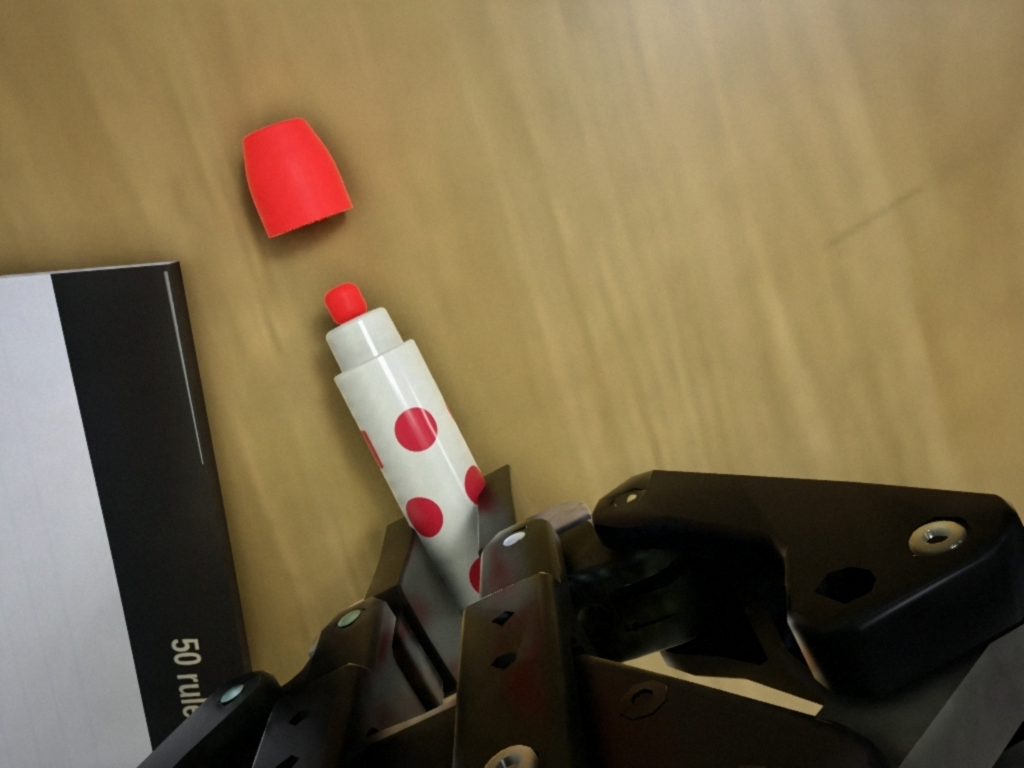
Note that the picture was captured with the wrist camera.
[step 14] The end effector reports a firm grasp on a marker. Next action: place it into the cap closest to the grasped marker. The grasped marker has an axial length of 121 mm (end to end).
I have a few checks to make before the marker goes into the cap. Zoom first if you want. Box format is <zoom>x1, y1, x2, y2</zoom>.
<zoom>210, 160, 550, 500</zoom>
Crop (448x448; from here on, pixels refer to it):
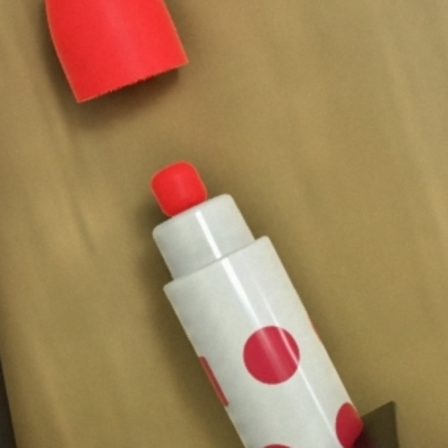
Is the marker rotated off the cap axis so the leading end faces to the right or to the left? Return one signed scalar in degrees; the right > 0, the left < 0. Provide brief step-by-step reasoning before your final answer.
Leading end at (167, 167)
30 mm back along its center line: (261, 352)
If it were straight, that would be at (243, 354)
The difference has a component of 17.4 px to the right
At about 6.79 px/mm, that's 17.4 / 6.79 = 2.6 mm
Its back end leans asin(2.6 / 30) = 5° that way, so its leading end points to the left
Answer: -5
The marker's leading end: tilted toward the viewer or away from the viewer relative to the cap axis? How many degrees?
9 degrees away
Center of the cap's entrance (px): (133, 82)
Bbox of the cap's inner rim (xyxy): [90, 67, 175, 98]
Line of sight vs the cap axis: 89 degrees
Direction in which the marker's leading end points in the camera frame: [-0.44, -0.89, -0.08]
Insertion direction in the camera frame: [-0.34, -0.91, -0.23]
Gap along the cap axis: 13.0 mm
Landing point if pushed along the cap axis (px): (132, 81)
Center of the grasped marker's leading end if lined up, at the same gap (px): (166, 164)
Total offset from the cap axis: 8.5 mm
